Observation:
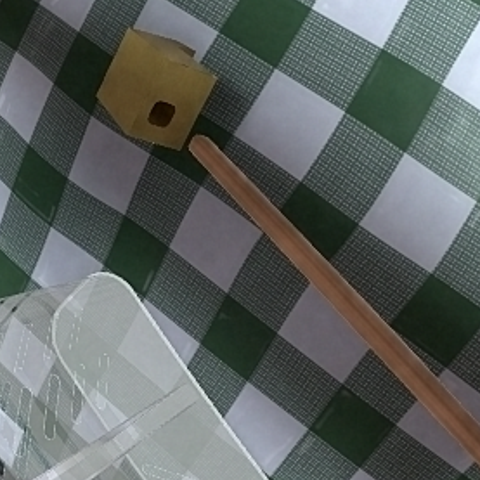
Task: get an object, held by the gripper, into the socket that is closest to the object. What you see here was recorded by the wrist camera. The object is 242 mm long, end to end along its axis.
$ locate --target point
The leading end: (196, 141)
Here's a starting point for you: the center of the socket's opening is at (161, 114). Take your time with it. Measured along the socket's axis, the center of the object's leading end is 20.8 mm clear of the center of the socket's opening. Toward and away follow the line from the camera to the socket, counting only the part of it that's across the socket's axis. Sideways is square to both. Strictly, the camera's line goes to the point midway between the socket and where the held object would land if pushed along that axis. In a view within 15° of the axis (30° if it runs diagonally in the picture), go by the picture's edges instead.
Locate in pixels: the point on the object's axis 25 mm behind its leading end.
(239, 187)
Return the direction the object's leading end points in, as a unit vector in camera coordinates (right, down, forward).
[-0.63, -0.69, 0.36]
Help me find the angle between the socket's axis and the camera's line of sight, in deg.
31
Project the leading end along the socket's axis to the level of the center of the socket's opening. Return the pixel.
(172, 117)
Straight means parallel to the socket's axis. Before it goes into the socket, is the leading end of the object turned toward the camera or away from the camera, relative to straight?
toward
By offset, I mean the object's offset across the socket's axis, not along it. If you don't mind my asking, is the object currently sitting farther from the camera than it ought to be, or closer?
farther
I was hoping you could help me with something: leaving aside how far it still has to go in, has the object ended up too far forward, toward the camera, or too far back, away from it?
back
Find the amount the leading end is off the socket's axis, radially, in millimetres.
4.3
